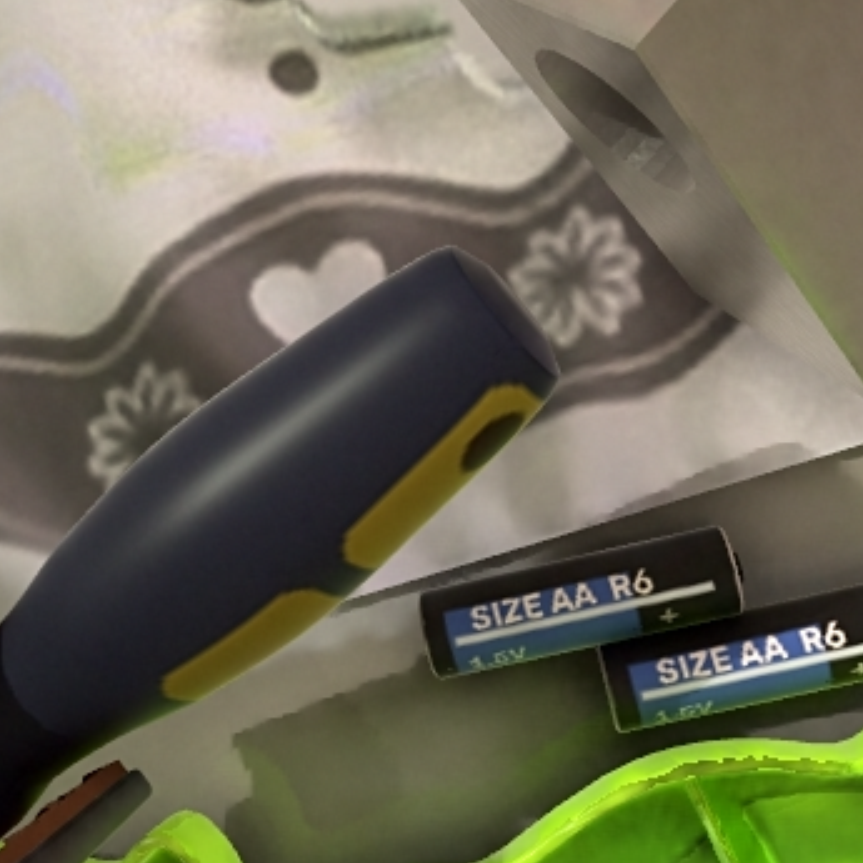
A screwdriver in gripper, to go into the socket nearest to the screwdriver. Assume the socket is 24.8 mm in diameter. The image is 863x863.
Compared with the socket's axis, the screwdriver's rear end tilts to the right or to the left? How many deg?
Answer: 9° left
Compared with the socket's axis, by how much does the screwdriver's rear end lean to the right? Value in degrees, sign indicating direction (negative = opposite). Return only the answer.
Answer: -9
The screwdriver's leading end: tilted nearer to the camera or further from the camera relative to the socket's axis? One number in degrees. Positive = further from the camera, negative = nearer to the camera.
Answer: -9
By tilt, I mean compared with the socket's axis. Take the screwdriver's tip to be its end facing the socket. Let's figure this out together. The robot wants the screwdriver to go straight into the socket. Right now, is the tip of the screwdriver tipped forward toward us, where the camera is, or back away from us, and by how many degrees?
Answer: Forward toward us, 9 degrees.
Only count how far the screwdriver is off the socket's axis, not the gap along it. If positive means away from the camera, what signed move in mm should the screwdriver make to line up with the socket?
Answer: +4.1 mm
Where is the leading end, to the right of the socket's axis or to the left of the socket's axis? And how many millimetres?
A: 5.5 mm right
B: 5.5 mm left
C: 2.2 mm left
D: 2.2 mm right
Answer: A
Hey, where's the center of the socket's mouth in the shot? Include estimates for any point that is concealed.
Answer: (613, 122)
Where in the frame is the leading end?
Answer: (516, 302)
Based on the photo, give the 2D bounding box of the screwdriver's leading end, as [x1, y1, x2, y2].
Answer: [461, 236, 571, 369]
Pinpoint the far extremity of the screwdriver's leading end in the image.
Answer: (522, 297)
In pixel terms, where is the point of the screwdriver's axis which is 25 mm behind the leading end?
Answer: (355, 434)
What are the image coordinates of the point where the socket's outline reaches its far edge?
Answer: (599, 140)
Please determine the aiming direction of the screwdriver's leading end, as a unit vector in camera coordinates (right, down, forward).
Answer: [0.76, -0.62, -0.19]
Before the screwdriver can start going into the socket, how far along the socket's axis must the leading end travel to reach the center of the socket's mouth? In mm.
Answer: 23.9 mm
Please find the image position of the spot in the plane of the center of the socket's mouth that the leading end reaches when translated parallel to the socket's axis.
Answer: (653, 147)
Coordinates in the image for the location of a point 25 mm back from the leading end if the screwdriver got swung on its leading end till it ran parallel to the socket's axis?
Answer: (375, 464)
